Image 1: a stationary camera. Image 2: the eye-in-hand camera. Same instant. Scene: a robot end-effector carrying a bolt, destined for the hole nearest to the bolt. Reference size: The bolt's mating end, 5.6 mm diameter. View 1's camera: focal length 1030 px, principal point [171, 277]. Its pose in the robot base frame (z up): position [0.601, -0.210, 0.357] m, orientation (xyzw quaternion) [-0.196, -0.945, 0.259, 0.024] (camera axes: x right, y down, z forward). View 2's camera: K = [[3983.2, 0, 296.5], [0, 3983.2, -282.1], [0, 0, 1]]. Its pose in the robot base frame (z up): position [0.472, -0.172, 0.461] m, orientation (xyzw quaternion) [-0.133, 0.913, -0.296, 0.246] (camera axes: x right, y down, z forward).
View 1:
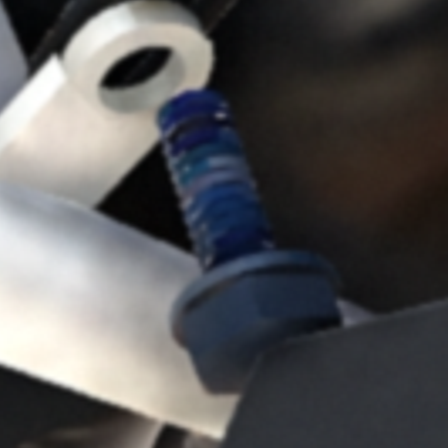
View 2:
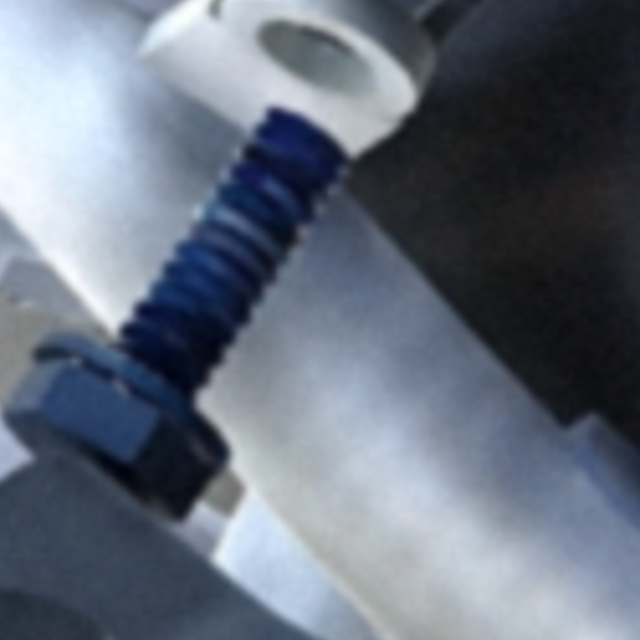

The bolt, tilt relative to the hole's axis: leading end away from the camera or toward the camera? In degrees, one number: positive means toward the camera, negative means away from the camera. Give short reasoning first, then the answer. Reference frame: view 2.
If it were straight, the bolt would be seen about 67° from end-on
It's seen about 71° from end-on
Its rear end leans 71 - 67 = 4° away from the camera, so its leading end points toward the camera
Answer: 4
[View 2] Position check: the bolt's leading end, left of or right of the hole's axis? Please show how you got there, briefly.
Leading end at [307, 138], hole at [317, 58]
Gap along the axis ≈ 5.2 mm
Pushed straight in, it lands at [346, 60]
Its miss has a component of 27.0 px right
Scale that way ≈ 18.22 px/mm
Offset = 27.0 / 18.22 = 1.5 mm
Answer: right
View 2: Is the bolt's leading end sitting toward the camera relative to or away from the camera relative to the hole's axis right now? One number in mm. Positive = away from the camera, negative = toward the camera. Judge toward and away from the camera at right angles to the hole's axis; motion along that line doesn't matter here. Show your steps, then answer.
View 2: leading end at [307, 138], hole at [317, 58]
View 1: leading end at [192, 114], hole at [143, 80]
Let g be the gap along the axis, d the offset away from view 2's camera, and s the offset to the right in view 2
s ≈ 1.5 mm
In view 2 it looks 4.1 mm out along the axis: 0.91 g + 0.41 d = 4.1
In view 1 it looks 2.2 mm across the axis (right is positive): -0.74 d + 0.67 s = 2.2
Solving: g = 5.2 mm, d = -1.6 mm
Answer: -1.6
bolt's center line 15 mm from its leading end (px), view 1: [244, 275]
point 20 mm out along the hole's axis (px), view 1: [243, 278]
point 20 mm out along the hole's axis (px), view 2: [161, 368]
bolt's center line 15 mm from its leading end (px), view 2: [158, 364]
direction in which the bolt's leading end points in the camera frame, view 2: [0.53, -0.75, 0.40]
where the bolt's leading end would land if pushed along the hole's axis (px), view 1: [167, 68]
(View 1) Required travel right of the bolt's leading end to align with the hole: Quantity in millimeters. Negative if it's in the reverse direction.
-2.2
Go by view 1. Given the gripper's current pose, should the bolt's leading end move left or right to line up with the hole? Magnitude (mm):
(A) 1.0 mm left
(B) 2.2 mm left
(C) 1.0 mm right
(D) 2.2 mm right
B
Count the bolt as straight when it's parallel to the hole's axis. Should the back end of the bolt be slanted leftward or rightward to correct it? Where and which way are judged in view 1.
It should be slanted rightward.
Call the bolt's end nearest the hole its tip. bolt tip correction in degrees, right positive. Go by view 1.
-8
